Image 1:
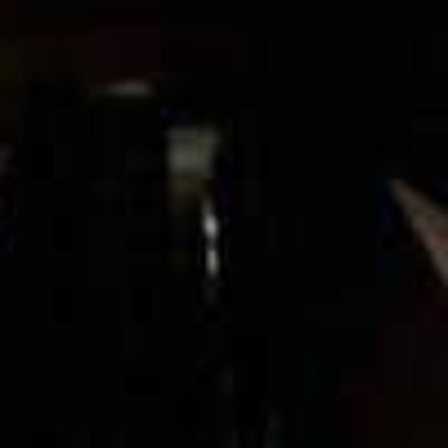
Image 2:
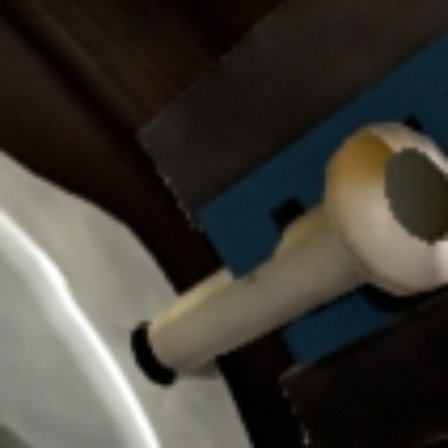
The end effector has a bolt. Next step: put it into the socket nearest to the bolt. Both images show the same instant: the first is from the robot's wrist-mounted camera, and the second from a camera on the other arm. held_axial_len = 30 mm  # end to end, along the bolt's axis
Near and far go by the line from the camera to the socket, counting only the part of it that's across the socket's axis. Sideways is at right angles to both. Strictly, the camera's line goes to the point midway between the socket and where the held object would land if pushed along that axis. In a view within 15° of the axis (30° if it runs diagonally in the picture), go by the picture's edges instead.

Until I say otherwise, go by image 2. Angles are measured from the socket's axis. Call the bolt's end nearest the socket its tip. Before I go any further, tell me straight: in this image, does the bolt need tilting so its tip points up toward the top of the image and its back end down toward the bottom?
No
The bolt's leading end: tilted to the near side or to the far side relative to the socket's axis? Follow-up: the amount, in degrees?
far side, 18°
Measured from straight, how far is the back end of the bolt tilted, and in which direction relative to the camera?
18°, toward the camera
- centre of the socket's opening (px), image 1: (184, 191)
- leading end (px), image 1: (182, 204)
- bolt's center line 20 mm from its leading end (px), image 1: (189, 427)
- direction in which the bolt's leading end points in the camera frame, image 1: [-0.02, -0.85, 0.53]
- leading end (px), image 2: (173, 341)
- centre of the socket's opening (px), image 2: (158, 353)
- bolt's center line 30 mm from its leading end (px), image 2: (418, 197)
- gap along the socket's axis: 1.9 mm
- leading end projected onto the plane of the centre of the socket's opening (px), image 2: (157, 352)
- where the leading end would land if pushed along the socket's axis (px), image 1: (183, 191)
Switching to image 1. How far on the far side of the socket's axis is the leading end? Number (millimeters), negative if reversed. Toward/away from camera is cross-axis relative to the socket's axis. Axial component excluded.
0.0
